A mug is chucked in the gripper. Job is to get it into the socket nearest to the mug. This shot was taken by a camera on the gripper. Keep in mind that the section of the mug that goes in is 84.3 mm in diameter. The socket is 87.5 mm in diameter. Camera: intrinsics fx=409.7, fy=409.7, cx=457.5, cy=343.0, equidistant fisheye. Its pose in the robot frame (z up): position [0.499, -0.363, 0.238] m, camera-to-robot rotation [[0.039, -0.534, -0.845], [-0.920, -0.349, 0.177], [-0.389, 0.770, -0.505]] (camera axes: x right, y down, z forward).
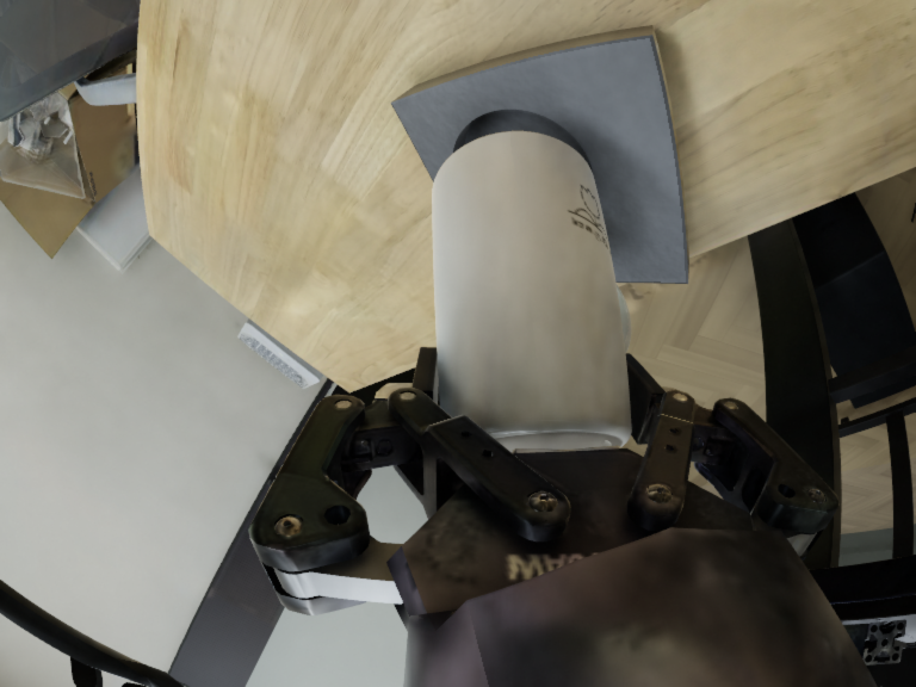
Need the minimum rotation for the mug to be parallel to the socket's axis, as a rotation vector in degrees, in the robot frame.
[-23, 6, 0]
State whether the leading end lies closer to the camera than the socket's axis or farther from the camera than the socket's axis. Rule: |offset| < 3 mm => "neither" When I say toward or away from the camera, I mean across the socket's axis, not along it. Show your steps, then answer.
Leading end at (513, 196), socket at (520, 177)
Gap along the axis ≈ 33.4 mm
Pushed straight in, it lands at (531, 166)
Its miss has a component of 14.7 px closer to the camera
Scale that way ≈ 1.39 px/mm
Offset = 14.7 / 1.39 = 10.6 mm
=> Closer
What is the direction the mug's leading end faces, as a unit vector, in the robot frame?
[0.10, 0.39, -0.92]
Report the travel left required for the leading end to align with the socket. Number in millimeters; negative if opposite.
2.4
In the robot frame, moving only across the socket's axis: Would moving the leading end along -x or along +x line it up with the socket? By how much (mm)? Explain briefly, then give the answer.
Move right ≈ -2.4 mm, along [-0.27, -0.96, 0.00]
Move farther from the camera ≈ 10.6 mm, along [-0.96, 0.27, 0.00]
x: -2.4 × -0.27 + 10.6 × -0.96 = -9.5 mm
=> -x, 9.5 mm
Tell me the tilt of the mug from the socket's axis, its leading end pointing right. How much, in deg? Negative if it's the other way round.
-24
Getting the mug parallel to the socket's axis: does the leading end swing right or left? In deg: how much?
Right, 24°
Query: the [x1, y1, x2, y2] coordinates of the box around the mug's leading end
[432, 129, 594, 248]
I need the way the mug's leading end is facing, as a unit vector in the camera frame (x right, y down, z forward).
[0.00, -0.89, 0.45]
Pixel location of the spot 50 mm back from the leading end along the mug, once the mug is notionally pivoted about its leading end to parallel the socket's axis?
(479, 258)
